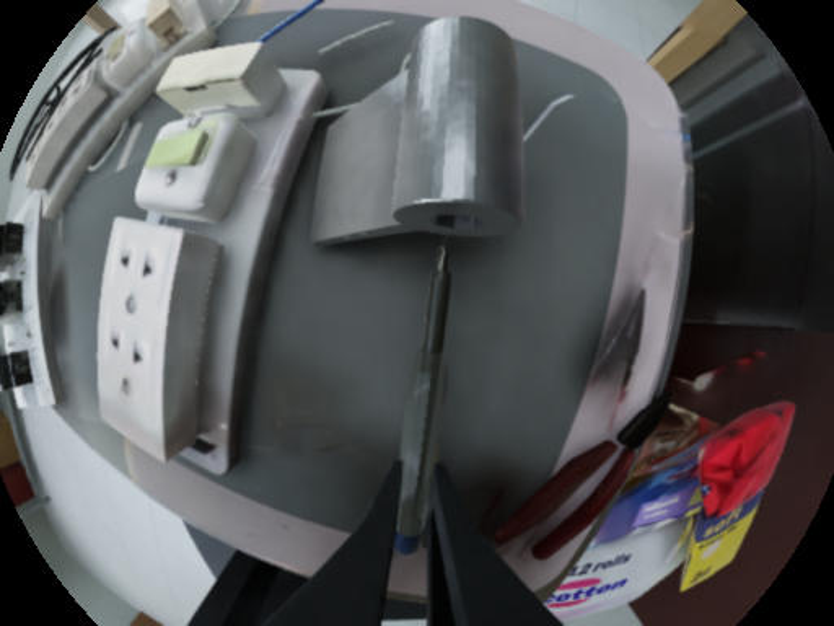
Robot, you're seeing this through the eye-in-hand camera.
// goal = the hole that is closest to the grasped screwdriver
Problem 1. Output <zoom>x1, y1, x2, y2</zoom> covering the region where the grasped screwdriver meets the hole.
<zoom>300, 130, 560, 390</zoom>
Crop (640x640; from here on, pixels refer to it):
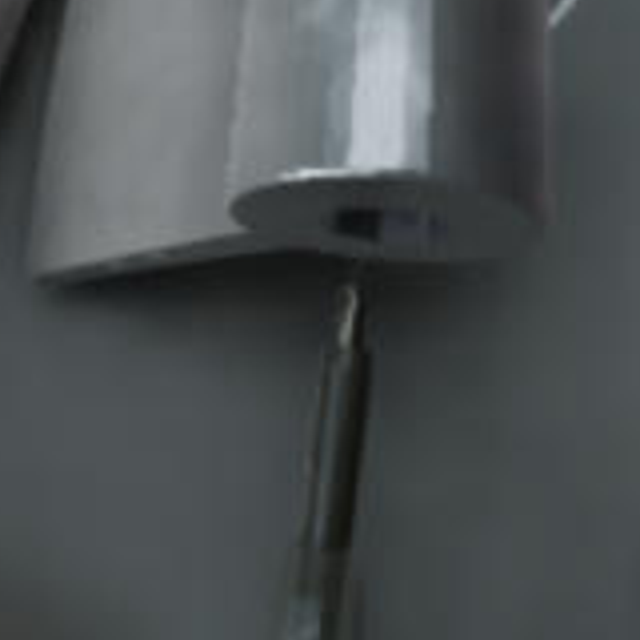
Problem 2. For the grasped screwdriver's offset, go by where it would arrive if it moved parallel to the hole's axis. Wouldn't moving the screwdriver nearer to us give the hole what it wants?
Yes
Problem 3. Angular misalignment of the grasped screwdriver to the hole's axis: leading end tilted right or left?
right
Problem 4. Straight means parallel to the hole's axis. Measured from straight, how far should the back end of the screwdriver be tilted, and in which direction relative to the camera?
11°, toward the camera
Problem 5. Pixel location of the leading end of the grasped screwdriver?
x=356, y=271
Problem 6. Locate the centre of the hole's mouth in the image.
x=387, y=226
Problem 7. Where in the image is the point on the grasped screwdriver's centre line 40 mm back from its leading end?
x=316, y=621
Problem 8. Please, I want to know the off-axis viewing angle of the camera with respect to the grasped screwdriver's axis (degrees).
90°
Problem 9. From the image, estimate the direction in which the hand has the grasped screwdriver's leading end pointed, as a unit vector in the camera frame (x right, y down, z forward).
[0.10, -0.97, -0.24]
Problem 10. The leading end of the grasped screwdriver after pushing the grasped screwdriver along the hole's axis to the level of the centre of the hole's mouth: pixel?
x=358, y=237
